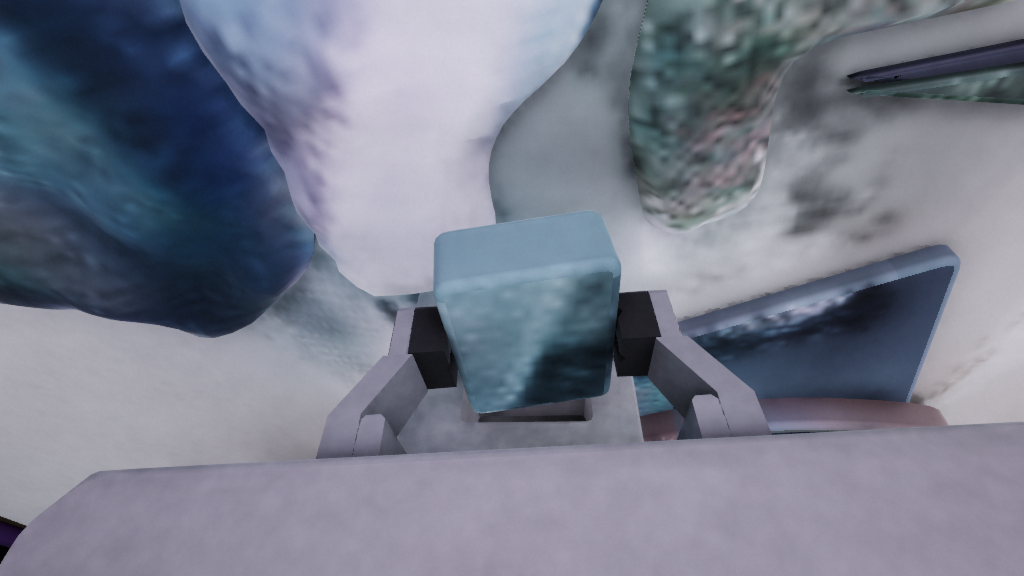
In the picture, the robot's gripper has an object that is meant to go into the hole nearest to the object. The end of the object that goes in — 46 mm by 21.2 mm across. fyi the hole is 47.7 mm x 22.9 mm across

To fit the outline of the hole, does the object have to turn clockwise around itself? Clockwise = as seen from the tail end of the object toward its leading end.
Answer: Yes

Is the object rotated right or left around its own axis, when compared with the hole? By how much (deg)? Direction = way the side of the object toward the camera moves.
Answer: Right, 8°

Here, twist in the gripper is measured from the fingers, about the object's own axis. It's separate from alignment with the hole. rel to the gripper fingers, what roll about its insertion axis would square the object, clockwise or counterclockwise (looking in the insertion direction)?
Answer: clockwise

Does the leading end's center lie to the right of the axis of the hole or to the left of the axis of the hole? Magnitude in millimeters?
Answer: Right, 5 mm

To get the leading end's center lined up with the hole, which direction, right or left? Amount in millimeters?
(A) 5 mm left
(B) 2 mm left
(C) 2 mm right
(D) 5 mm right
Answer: A

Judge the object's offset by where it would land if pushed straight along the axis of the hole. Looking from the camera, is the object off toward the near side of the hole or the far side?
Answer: Near side

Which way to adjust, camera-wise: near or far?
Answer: Far.

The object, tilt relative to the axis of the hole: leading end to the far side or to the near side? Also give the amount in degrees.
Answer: Far side, 1°
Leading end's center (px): (537, 379)
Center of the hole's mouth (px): (525, 393)
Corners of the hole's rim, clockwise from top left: (465, 369), (588, 366), (593, 421), (459, 422)
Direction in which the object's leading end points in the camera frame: [0.11, 0.67, 0.73]
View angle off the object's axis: 32°
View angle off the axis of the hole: 31°
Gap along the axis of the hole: 15 mm
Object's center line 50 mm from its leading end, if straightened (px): (528, 276)
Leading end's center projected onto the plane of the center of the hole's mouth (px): (539, 403)
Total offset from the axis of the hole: 6 mm
